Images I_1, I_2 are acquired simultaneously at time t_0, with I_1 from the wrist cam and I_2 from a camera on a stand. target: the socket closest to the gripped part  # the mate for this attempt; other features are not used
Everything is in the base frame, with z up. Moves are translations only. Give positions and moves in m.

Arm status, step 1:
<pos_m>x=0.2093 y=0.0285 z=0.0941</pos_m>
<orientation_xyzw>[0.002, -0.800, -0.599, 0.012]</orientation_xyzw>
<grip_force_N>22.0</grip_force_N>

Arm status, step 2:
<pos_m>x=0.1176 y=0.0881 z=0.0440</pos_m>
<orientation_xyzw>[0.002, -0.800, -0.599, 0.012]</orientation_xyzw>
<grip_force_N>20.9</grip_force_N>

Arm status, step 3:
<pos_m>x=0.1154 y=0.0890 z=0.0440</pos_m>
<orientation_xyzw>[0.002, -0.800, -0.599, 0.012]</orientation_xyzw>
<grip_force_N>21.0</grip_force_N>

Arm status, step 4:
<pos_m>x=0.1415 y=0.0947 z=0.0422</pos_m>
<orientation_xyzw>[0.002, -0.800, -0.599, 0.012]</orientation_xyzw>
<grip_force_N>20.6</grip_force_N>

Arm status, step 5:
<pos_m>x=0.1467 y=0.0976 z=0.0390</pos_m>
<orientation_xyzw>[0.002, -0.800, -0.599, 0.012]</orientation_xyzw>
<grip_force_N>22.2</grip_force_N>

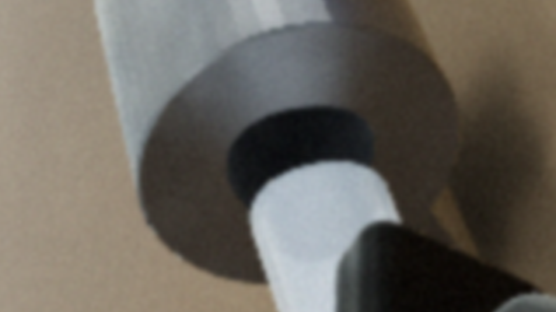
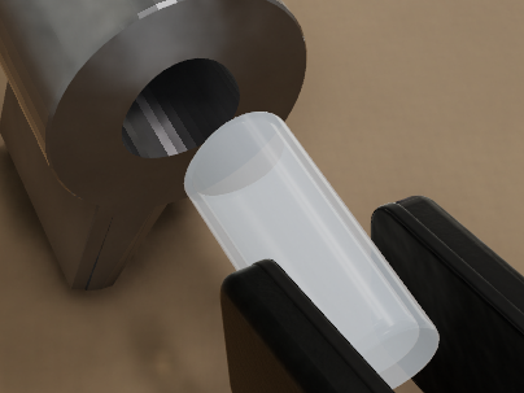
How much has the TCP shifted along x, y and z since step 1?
x=-0.0626 y=0.0691 z=-0.0551
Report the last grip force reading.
22.2 N
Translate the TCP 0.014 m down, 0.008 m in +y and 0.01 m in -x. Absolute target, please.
x=0.1367 y=0.1056 z=0.0250
